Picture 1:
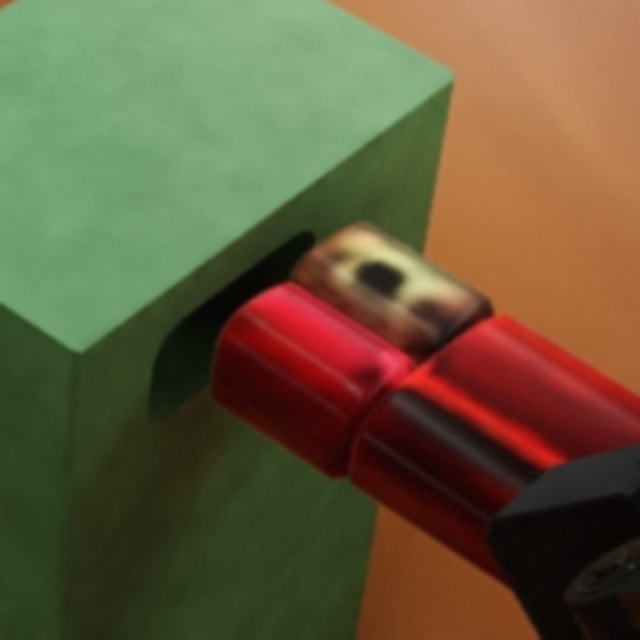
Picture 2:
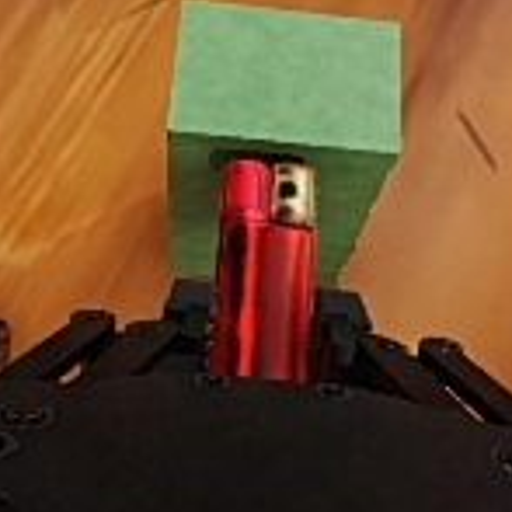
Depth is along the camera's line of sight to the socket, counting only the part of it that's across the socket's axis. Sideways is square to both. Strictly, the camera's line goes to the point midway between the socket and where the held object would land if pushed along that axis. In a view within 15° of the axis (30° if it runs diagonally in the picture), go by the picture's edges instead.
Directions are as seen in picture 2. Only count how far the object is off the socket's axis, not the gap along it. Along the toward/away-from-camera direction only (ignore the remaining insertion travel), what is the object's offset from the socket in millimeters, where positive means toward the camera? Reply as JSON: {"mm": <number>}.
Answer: {"mm": 1.8}

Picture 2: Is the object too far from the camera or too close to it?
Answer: Too close to the camera, by 1.8 mm.

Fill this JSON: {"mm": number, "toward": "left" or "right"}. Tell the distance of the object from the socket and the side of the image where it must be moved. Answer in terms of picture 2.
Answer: {"mm": 3.4, "toward": "left"}
